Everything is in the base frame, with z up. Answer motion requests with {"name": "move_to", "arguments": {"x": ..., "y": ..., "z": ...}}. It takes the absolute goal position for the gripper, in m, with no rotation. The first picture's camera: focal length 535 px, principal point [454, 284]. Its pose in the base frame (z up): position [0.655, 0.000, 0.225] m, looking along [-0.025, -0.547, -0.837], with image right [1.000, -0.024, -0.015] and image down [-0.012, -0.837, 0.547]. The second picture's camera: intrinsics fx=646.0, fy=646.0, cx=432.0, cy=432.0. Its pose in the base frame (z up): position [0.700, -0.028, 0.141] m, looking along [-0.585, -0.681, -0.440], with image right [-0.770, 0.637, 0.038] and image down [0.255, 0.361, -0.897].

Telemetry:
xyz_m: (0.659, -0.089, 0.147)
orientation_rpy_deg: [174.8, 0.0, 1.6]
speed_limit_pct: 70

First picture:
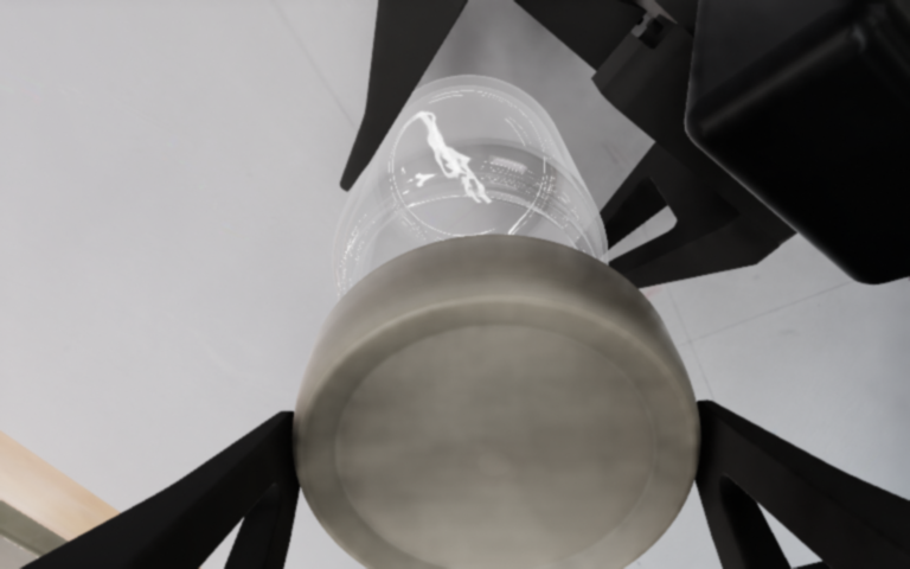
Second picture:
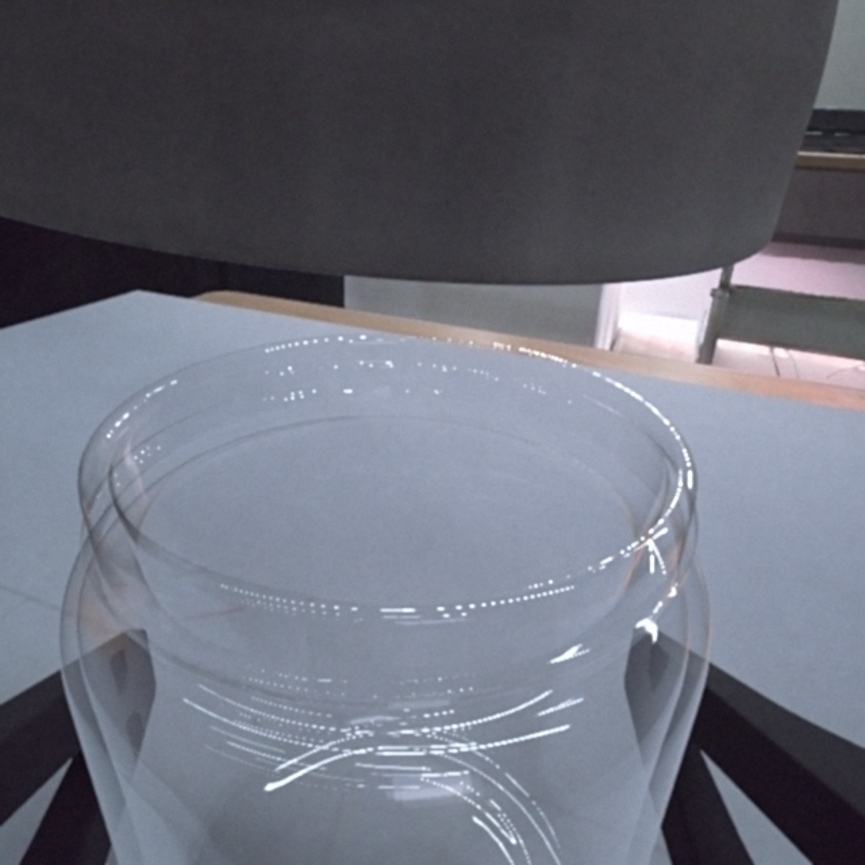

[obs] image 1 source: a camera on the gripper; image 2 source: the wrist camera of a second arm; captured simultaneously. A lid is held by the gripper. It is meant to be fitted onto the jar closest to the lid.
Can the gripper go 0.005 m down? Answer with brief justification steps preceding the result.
Now at (0.659, -0.089, 0.147)
Move by (0.000, 0.000, -0.005)
x: 0.659 + 0.000 = 0.659
y: -0.089 + 0.000 = -0.089
z: 0.147 - 0.005 = 0.142
Answer: {"name": "move_to", "arguments": {"x": 0.659, "y": -0.089, "z": 0.142}}

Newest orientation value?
[174.8, 0.0, 1.6]

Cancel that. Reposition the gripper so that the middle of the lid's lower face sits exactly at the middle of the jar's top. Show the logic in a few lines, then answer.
Now at (0.659, -0.089, 0.147)
Move by (-0.004, 0.003, -0.032)
x: 0.659 - 0.004 = 0.655
y: -0.089 + 0.003 = -0.086
z: 0.147 - 0.032 = 0.115
Answer: {"name": "move_to", "arguments": {"x": 0.655, "y": -0.086, "z": 0.115}}
